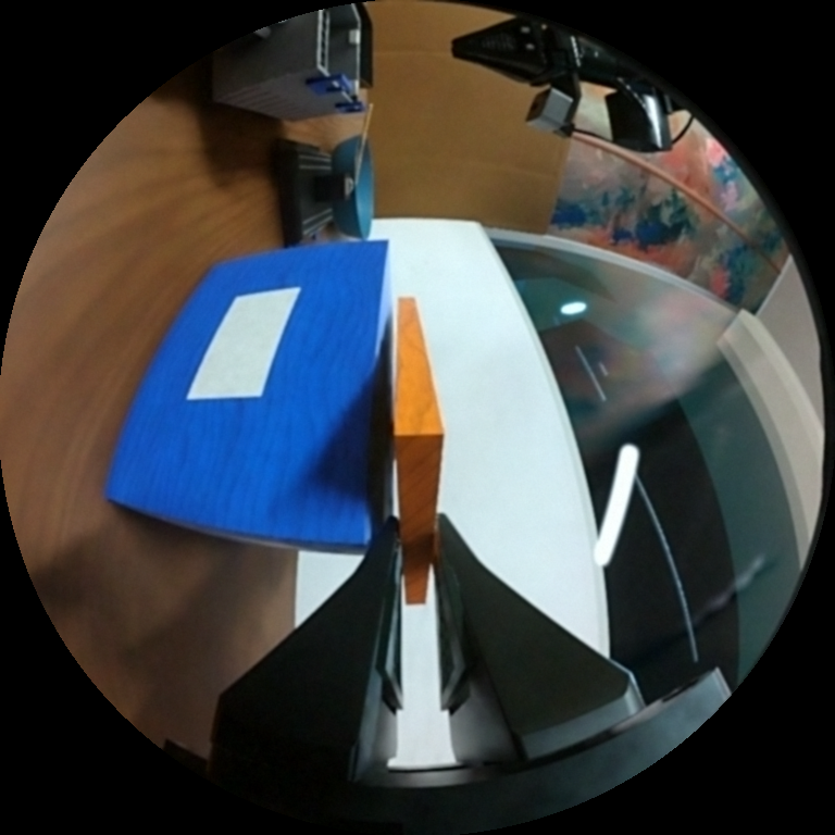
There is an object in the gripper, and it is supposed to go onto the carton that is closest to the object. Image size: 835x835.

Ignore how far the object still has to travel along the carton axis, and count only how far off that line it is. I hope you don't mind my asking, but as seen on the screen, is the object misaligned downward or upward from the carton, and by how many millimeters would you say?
Downward, 12.7 mm
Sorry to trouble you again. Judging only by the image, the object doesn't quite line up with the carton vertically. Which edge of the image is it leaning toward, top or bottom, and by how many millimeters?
Bottom, 12.7 mm
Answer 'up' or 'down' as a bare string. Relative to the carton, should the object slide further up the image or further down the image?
up
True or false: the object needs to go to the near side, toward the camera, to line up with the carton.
False
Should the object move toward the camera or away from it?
away
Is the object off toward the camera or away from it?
toward
